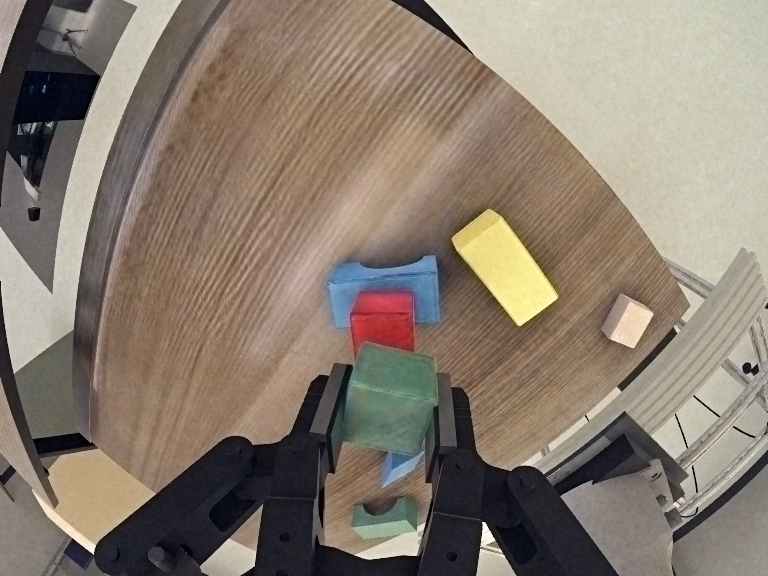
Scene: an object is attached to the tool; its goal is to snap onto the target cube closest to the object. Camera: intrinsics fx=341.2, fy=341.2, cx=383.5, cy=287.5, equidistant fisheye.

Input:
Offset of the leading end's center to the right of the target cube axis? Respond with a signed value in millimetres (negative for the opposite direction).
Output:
+6.0
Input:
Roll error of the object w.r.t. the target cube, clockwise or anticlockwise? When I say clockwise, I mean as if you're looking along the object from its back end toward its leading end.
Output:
Clockwise
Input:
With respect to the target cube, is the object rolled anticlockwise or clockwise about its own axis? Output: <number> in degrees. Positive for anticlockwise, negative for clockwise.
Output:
-15
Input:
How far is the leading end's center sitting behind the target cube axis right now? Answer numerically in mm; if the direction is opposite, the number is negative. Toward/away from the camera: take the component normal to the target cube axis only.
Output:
+2.0
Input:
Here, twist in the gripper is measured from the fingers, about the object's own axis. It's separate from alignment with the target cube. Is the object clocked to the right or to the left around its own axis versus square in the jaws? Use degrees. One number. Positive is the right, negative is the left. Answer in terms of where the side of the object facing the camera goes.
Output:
+9
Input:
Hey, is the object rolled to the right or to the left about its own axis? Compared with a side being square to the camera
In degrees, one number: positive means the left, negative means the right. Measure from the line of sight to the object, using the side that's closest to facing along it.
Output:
-7
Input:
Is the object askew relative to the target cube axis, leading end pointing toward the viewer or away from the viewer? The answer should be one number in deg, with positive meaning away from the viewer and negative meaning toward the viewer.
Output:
+1
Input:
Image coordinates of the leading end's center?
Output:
[391, 377]
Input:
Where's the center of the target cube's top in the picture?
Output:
[382, 342]
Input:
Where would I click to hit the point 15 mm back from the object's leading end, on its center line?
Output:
[388, 399]
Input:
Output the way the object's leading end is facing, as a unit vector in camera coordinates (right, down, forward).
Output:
[0.09, -0.35, 0.93]
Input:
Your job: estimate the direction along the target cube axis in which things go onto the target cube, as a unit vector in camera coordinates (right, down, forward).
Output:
[0.08, -0.38, 0.92]
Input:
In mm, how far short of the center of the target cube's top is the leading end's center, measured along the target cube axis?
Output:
23.2 mm
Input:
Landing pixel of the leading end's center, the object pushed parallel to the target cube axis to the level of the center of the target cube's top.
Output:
[394, 347]
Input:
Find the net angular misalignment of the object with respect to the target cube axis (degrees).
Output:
2
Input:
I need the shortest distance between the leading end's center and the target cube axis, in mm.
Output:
6.3
